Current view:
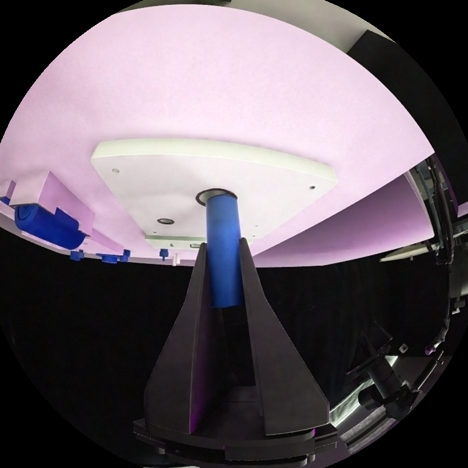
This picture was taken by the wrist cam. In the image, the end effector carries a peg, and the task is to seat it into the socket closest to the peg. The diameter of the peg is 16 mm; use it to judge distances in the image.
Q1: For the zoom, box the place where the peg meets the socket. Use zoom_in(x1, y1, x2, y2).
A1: zoom_in(90, 150, 290, 350)
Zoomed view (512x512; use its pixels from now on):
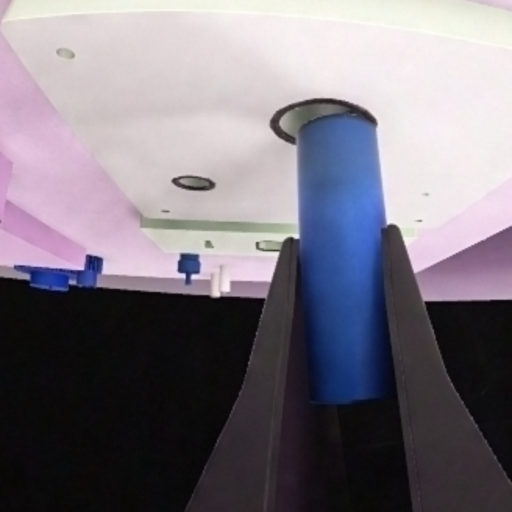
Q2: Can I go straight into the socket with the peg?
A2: Not yet. Swing the peg's tail end 3 degrees left and 4 degrees to the far side, pivoting on its leading end. Shift the peg 2.6 mm left and 1.9 mm to the far side. Then push it straight in.
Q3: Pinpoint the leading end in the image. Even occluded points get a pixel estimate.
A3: [336, 133]
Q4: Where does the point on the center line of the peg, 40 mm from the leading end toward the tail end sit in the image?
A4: [351, 341]
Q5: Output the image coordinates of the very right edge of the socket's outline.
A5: [368, 126]
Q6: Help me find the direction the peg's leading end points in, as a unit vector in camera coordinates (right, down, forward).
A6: [-0.09, -0.94, 0.34]
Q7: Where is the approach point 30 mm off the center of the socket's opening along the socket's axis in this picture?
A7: [322, 273]
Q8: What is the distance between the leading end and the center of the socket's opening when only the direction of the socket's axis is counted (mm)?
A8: 2.7 mm
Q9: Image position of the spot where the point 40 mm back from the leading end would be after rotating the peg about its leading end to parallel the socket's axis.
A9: [338, 342]
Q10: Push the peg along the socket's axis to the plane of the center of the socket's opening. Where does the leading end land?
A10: [336, 121]
